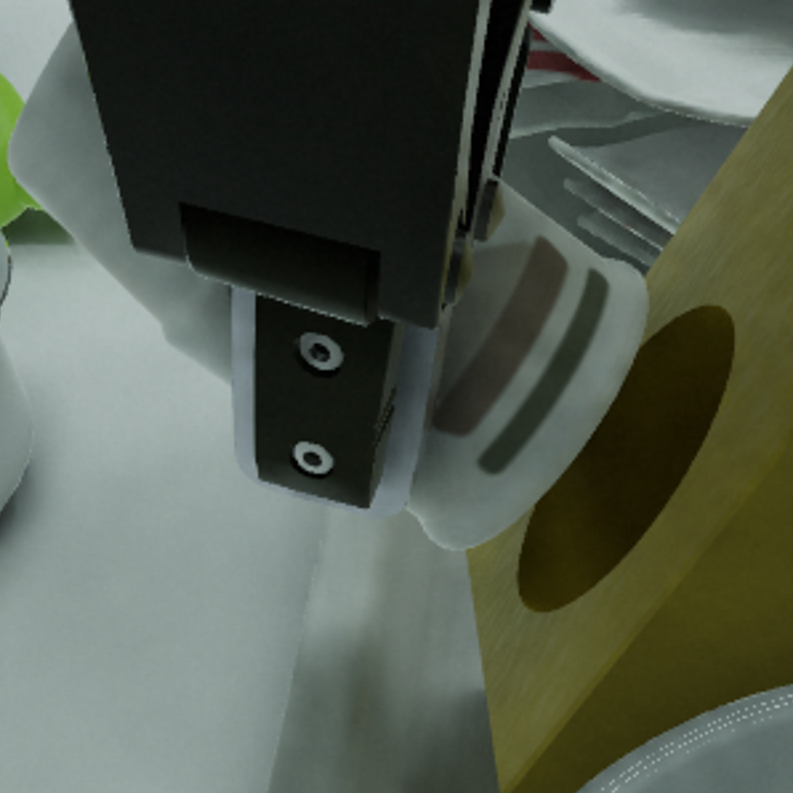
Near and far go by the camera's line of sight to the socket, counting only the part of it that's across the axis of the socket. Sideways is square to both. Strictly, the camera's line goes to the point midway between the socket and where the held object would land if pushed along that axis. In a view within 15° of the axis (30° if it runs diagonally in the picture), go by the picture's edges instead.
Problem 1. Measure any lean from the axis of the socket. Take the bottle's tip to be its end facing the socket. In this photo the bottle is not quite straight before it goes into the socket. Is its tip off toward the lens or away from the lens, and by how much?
Away from the lens, 3°

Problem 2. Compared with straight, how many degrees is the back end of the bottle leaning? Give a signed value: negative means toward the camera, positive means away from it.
-3°

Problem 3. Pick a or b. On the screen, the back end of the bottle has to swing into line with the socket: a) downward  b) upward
a

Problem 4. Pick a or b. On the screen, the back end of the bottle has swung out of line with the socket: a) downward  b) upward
b

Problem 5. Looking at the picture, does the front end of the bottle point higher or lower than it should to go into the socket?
lower

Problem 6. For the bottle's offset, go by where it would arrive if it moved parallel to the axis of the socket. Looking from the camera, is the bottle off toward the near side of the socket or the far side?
Far side
